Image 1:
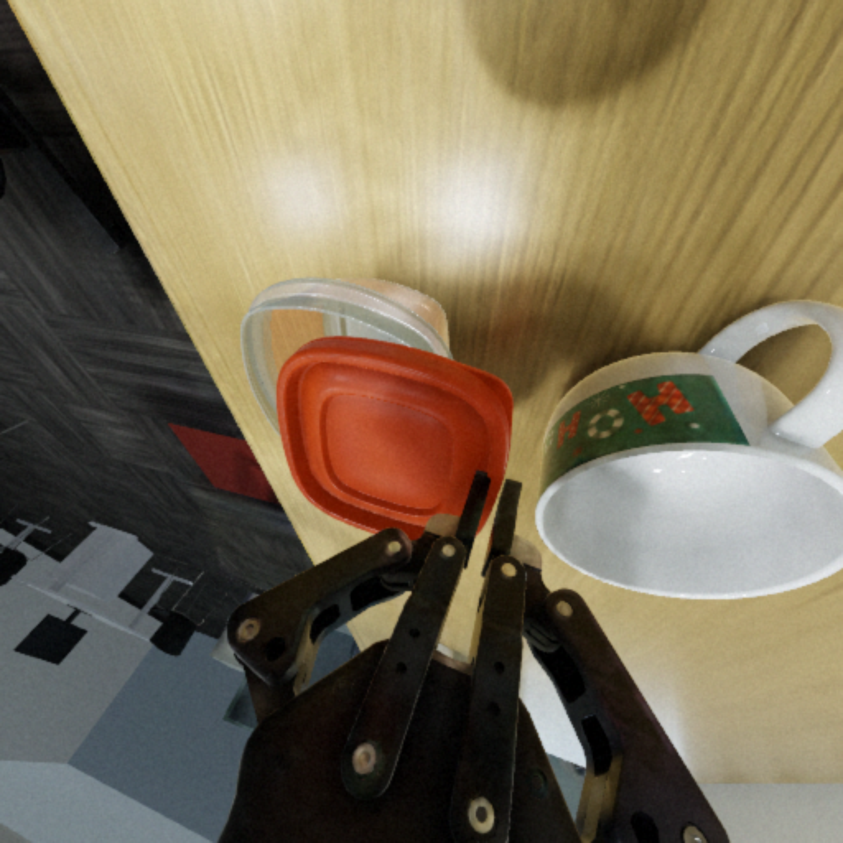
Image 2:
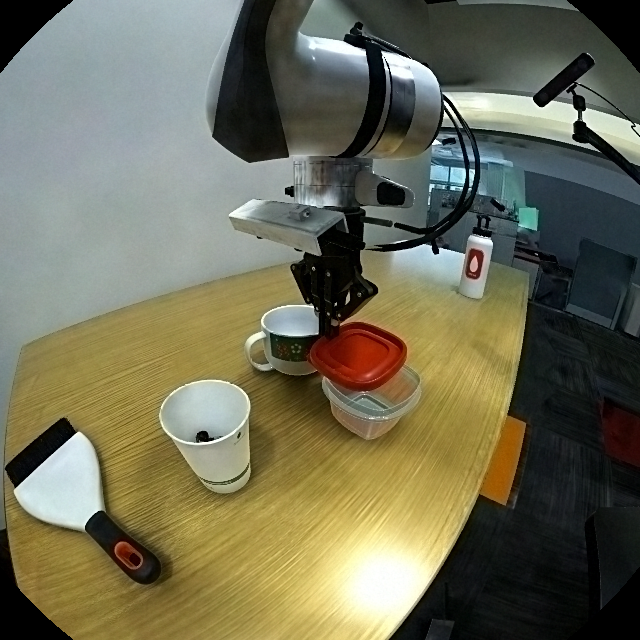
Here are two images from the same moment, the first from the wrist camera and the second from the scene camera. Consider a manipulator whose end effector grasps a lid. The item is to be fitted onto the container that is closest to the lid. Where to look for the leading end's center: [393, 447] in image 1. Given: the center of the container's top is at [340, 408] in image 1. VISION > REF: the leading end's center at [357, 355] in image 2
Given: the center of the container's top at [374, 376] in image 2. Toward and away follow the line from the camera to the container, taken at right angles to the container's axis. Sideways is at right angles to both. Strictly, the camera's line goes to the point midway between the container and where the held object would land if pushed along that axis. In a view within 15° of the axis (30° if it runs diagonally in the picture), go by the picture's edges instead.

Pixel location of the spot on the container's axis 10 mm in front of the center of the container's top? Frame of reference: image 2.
[375, 369]
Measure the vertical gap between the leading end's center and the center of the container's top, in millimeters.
12.0 mm
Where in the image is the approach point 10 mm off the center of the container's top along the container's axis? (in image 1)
[331, 421]
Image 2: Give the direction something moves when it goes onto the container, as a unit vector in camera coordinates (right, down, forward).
[-0.04, 0.90, 0.44]
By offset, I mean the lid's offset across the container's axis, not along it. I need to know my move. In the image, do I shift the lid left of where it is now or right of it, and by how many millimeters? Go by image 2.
Right of it, 26.2 mm
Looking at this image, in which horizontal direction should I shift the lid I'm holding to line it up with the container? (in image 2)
To the right.
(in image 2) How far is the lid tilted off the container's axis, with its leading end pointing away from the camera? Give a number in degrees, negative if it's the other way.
+8
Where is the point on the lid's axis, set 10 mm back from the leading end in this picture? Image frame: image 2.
[357, 349]
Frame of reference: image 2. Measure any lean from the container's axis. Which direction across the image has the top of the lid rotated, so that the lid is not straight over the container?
Left
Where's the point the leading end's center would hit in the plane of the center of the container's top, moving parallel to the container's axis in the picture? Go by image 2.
[356, 363]
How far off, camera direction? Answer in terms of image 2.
23.4 mm too far from the camera.
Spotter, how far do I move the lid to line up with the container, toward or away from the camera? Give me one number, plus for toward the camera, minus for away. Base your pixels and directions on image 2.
+23.4 mm
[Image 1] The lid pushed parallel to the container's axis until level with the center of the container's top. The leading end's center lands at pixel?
[401, 431]
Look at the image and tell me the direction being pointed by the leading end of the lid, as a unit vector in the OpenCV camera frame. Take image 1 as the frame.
[0.30, -0.54, 0.79]
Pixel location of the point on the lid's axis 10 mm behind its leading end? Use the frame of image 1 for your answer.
[386, 460]
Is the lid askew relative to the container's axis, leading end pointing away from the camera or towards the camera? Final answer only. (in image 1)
Away
